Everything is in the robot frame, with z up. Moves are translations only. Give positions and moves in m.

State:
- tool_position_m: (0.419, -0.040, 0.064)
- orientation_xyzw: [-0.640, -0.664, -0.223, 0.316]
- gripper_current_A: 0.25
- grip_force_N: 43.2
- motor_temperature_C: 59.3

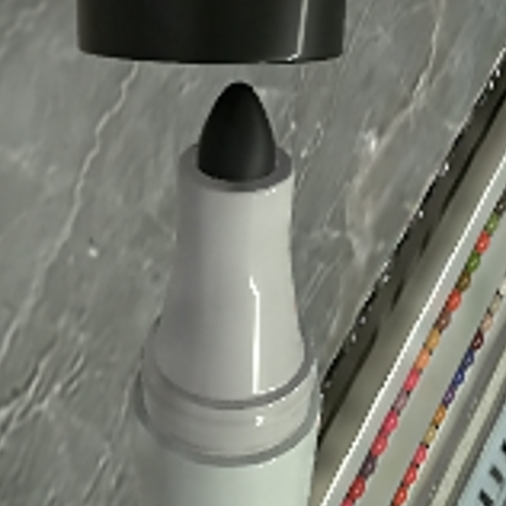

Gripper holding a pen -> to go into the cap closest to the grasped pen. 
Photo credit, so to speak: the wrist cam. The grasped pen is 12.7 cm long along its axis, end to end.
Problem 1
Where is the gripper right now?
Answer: (0.419, -0.040, 0.064)
